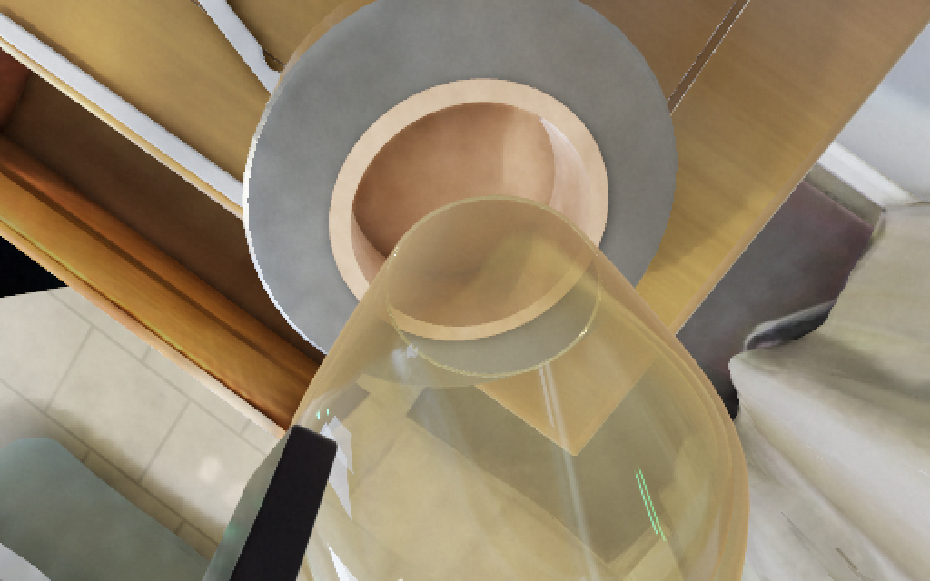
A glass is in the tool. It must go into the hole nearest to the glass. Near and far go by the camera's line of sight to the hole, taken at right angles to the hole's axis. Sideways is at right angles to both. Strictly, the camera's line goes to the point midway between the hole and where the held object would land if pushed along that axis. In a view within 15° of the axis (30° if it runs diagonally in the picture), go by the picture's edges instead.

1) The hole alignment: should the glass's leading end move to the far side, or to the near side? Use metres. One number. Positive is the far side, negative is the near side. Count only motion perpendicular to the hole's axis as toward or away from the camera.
-0.0103
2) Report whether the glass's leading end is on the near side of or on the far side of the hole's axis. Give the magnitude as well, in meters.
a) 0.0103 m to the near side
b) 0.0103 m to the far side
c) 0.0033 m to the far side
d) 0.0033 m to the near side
b
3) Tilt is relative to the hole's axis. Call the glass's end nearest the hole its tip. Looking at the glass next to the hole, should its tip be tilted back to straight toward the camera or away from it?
Its tip should be tilted back toward the camera.
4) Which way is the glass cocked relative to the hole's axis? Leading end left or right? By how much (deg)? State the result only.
Right, 11 deg
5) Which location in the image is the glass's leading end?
[492, 295]
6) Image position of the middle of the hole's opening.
[475, 228]
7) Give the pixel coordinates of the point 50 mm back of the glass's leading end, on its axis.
[500, 412]
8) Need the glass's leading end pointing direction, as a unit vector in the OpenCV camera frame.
[0.01, -0.55, 0.84]
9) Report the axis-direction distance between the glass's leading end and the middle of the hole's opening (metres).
0.0254 m
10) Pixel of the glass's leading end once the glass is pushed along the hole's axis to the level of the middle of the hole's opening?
[475, 256]
